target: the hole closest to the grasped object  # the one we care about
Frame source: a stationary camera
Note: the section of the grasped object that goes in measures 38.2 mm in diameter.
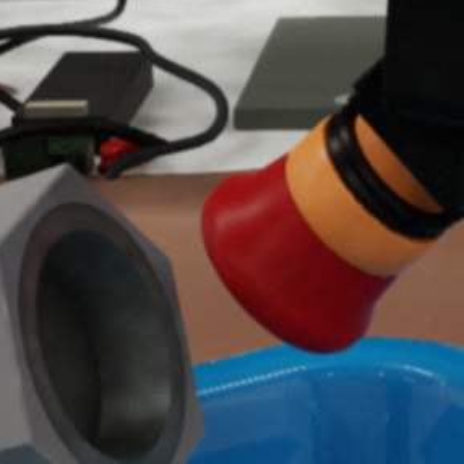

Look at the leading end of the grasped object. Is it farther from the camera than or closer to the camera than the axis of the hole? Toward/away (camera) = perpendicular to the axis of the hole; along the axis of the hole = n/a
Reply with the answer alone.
farther

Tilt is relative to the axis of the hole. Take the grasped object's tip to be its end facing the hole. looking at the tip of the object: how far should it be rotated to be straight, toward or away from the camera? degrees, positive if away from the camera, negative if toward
-5°

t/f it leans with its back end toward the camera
true

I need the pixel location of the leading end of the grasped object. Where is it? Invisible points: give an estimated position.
(271, 276)

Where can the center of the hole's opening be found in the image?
(105, 344)

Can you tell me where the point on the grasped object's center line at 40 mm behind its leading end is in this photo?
(422, 144)

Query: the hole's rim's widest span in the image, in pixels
237 px

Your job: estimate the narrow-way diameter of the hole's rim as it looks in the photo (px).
123 px

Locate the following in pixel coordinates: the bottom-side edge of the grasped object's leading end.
(328, 357)

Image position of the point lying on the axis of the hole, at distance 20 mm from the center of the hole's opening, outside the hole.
(198, 318)

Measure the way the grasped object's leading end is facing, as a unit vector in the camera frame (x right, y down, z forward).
[-0.61, 0.60, 0.52]

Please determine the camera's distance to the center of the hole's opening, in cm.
42.3 cm

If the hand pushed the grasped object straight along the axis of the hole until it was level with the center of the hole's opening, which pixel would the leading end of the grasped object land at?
(158, 307)

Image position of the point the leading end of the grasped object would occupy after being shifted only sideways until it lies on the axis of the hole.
(222, 312)
